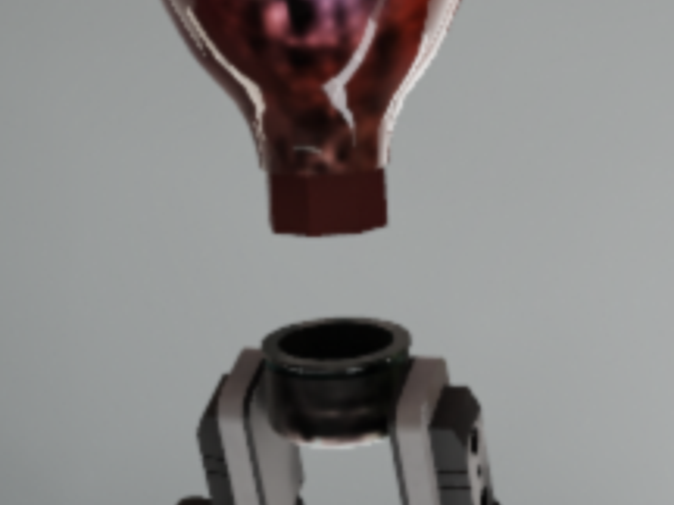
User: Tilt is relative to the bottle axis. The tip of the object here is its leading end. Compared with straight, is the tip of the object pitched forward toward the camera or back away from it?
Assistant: The tip is pitched forward toward the camera.

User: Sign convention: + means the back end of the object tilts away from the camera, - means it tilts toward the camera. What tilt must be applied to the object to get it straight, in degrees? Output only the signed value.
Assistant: -5

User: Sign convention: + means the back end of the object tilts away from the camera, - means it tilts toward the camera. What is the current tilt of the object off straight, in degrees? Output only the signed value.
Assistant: +5
